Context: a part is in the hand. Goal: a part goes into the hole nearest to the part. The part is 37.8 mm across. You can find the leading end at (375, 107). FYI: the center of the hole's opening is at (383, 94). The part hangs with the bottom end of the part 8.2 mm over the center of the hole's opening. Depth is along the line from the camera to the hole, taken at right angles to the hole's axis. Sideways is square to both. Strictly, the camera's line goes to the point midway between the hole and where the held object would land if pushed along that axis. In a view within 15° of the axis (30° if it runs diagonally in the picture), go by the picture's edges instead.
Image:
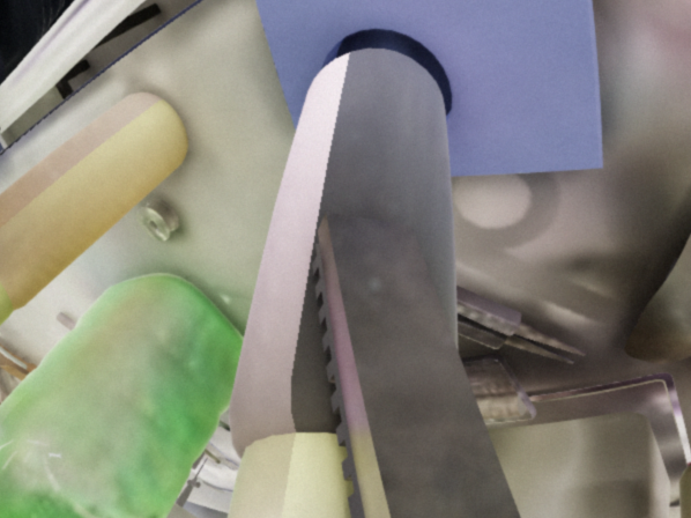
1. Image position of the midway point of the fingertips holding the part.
(320, 320)

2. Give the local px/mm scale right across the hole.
3.5

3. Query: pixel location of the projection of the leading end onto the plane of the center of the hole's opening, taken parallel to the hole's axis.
(384, 94)

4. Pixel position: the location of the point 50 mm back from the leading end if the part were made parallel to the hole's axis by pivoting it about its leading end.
(300, 219)

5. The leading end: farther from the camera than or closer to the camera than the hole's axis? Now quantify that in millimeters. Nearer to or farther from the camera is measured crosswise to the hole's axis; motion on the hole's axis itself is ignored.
0.0 mm

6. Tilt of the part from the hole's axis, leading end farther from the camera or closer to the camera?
farther

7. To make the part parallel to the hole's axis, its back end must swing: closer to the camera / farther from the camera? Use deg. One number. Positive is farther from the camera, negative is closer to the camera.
7.6

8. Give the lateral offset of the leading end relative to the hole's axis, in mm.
0.1 mm
